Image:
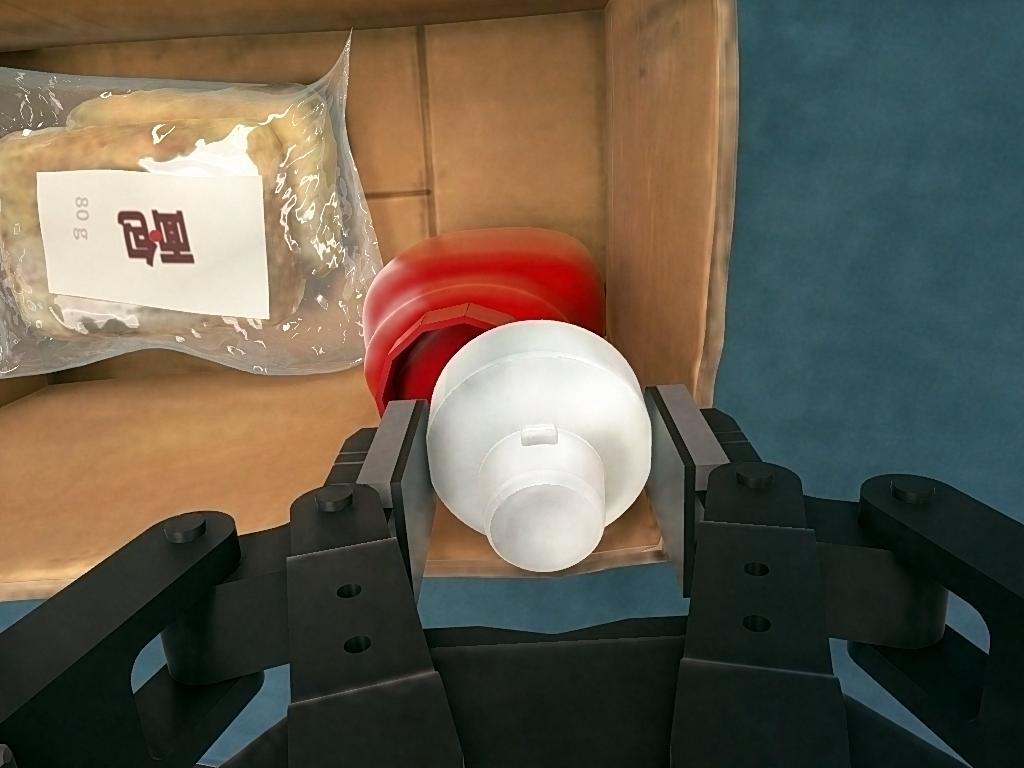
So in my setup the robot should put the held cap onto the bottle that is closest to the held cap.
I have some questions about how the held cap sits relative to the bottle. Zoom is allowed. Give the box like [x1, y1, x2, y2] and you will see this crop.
[320, 130, 880, 690]
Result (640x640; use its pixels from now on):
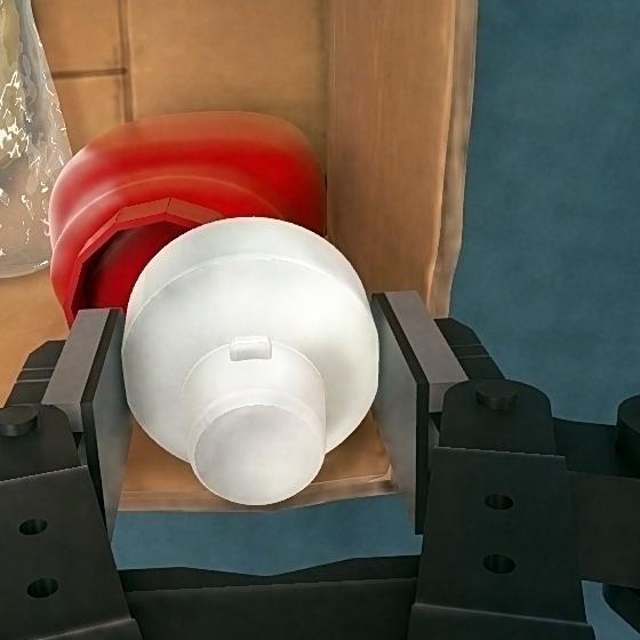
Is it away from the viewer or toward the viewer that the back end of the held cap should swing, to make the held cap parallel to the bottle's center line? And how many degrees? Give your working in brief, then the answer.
If it were straight, the held cap would be seen about 19° from end-on
It's seen about 31° from end-on
Its back end leans 31 - 19 = 12° away from the viewer, so its leading end points toward the viewer
Final answer: toward, 12°
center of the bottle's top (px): (163, 311)
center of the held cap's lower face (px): (247, 326)
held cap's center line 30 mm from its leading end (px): (255, 432)
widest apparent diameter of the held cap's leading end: 242 px
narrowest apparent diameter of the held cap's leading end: 208 px
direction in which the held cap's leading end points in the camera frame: [-0.01, -0.48, 0.88]
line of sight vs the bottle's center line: 19°
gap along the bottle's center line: 6.2 mm
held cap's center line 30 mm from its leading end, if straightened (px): (247, 395)
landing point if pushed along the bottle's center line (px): (247, 315)
